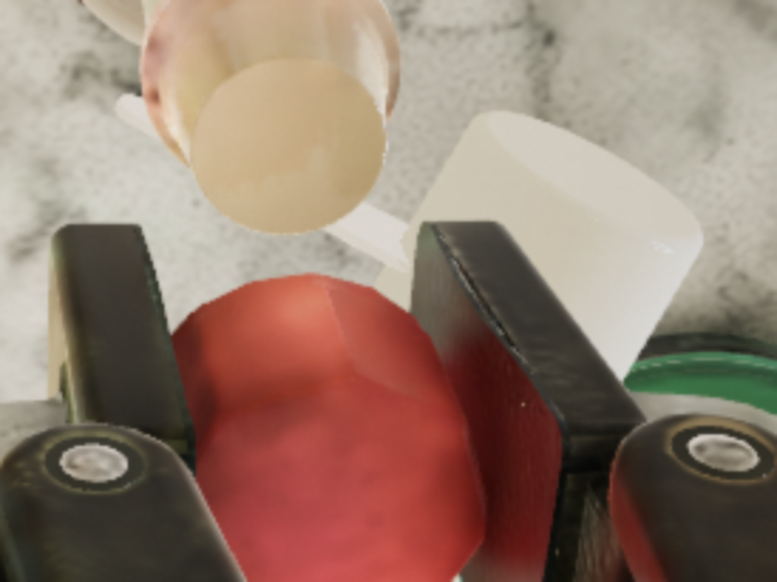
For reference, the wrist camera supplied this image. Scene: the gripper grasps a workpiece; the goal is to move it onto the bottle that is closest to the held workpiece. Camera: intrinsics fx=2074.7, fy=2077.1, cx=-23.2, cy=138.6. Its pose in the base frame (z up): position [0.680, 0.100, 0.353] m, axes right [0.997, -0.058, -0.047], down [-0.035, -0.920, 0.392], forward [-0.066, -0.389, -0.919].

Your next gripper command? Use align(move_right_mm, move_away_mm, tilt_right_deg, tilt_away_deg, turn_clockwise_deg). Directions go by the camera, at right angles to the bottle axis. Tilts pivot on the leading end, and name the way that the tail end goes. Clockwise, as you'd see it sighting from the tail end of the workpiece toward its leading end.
align(4.3, -6.4, -4, -5, 0)
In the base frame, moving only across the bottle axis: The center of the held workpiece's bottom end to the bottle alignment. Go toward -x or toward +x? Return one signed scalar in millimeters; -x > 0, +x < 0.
-3
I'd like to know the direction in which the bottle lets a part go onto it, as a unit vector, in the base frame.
[0.00, 0.00, -1.00]
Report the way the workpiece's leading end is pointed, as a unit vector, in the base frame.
[-0.08, 0.07, -0.99]
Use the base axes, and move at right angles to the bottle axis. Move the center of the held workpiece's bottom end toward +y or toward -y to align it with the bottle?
+y
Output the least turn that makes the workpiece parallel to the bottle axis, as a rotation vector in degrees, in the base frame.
[-4, -5, 0]
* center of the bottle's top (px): (288, 148)
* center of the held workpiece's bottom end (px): (289, 409)
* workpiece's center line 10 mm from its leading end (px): (312, 486)
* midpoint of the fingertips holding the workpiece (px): (265, 330)
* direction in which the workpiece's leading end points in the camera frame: [-0.04, -0.45, 0.89]
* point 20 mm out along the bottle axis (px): (310, 243)
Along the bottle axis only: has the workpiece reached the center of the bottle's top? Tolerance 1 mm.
no
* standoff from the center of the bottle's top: 35 mm
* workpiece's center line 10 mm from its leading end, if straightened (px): (301, 478)
